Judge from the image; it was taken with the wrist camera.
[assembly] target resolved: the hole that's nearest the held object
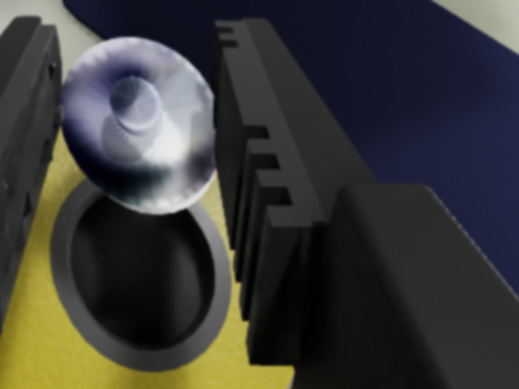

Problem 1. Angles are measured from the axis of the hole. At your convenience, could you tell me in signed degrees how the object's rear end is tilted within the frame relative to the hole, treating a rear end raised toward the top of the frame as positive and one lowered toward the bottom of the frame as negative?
-7°
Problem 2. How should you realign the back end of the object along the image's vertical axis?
Tilt it up
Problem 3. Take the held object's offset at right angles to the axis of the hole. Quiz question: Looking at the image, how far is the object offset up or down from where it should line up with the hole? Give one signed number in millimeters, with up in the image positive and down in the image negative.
+16.8 mm
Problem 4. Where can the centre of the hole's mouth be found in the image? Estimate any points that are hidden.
[140, 260]
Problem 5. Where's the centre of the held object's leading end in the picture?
[145, 133]
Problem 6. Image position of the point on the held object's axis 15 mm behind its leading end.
[142, 113]
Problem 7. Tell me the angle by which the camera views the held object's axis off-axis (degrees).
10 deg
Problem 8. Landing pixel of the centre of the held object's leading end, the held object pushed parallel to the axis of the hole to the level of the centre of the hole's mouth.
[137, 169]
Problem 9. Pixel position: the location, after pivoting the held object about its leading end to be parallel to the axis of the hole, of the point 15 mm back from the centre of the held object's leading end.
[152, 100]
